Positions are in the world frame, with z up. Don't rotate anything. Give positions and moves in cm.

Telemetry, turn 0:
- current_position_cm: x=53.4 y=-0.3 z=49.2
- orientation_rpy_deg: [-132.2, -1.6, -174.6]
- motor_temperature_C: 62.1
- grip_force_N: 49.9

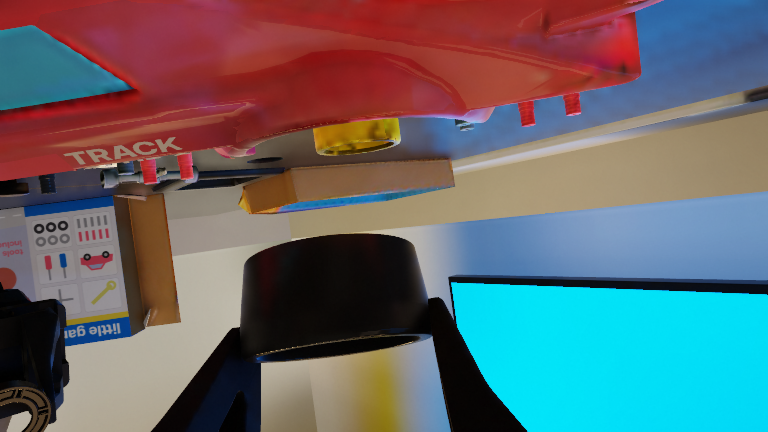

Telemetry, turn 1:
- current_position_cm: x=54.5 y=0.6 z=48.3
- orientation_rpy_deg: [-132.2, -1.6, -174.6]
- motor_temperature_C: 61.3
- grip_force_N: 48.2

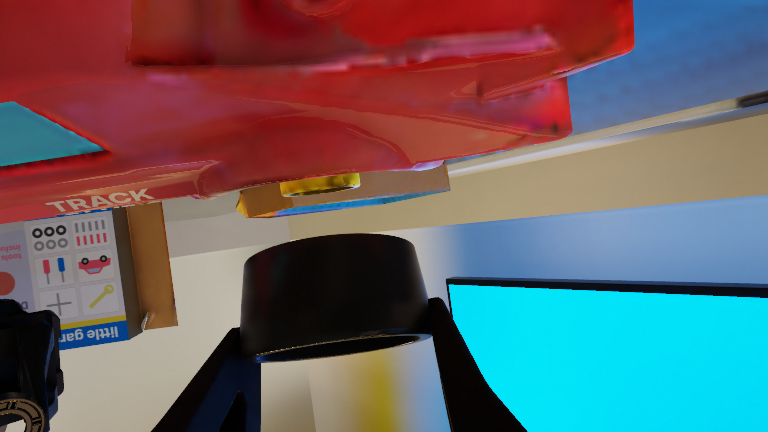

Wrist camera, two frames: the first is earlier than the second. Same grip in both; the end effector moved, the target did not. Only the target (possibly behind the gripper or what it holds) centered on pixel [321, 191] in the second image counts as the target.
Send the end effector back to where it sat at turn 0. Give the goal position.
x=53.4 y=-0.3 z=49.2
